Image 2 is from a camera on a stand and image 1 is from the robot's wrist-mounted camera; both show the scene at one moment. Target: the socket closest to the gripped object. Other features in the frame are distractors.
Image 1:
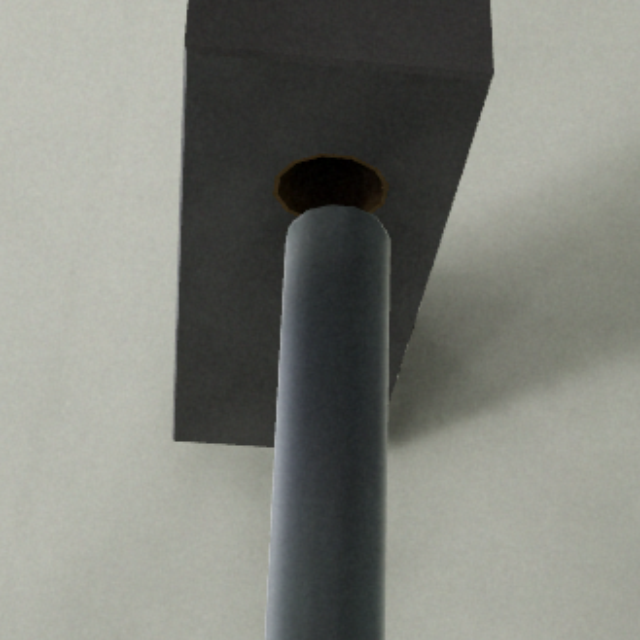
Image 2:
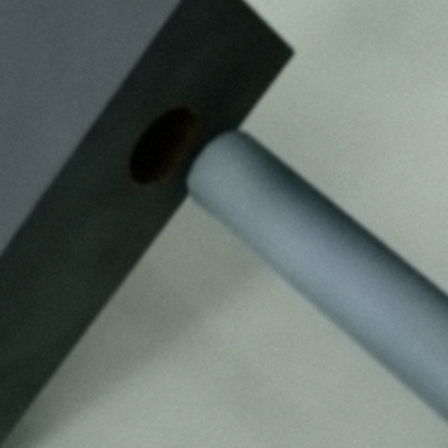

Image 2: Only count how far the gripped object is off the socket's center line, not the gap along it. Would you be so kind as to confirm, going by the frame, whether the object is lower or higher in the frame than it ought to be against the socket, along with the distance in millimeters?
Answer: Higher, 2.4 mm
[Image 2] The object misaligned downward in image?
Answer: No
